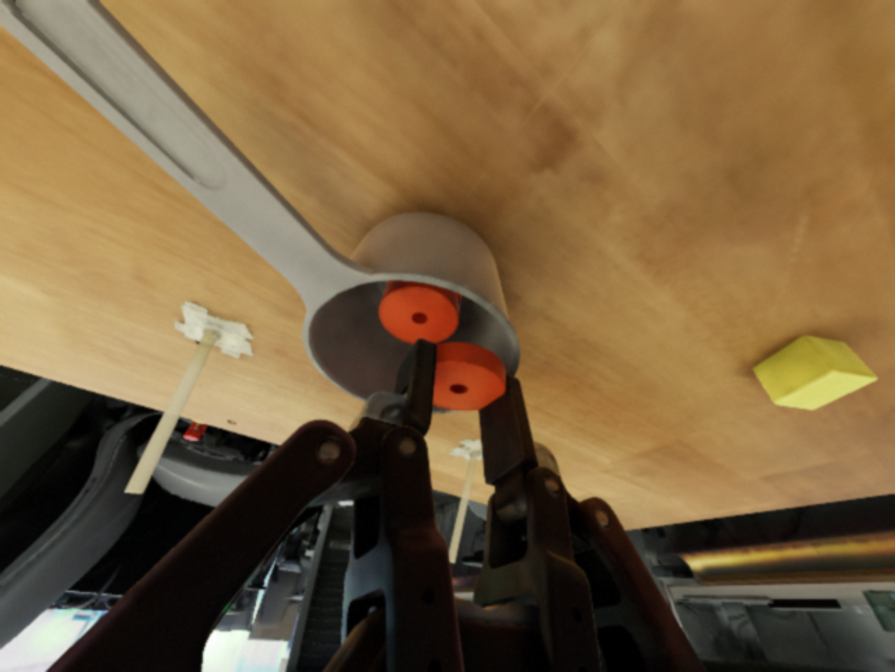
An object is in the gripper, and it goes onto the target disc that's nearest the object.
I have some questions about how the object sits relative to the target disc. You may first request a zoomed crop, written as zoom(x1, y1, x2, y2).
zoom(340, 190, 590, 440)
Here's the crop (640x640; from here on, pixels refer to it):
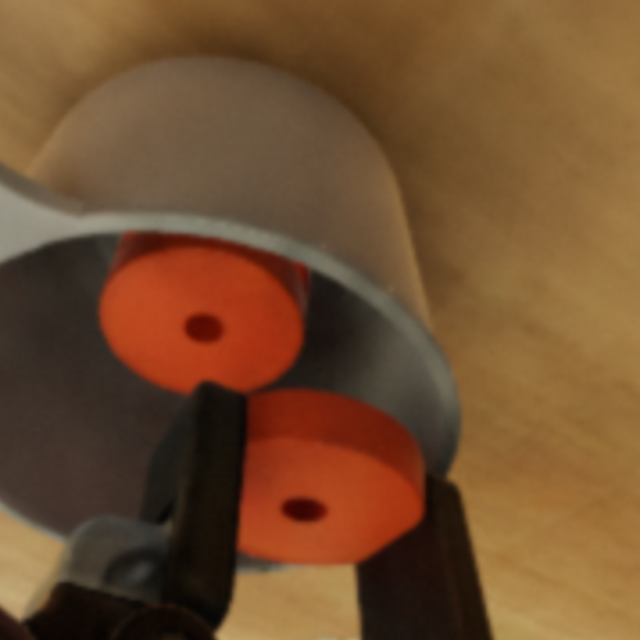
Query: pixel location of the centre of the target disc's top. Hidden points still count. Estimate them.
(201, 331)
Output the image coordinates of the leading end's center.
(306, 458)
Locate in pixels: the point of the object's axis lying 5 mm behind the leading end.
(303, 484)
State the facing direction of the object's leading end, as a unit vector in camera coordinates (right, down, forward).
[0.10, -0.76, 0.64]
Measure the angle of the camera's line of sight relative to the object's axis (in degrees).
56 deg
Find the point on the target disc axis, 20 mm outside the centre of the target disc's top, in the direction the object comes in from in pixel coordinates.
(186, 415)
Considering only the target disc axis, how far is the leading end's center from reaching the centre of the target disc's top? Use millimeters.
24.9 mm
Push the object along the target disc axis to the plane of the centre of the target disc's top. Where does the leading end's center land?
(310, 349)
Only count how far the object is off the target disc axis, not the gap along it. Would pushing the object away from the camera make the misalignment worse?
Yes
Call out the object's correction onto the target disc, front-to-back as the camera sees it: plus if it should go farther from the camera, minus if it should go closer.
-1.7 mm
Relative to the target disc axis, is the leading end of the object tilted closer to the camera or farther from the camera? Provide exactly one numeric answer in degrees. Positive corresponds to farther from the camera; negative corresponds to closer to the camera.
-3
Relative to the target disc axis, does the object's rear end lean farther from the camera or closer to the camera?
Farther
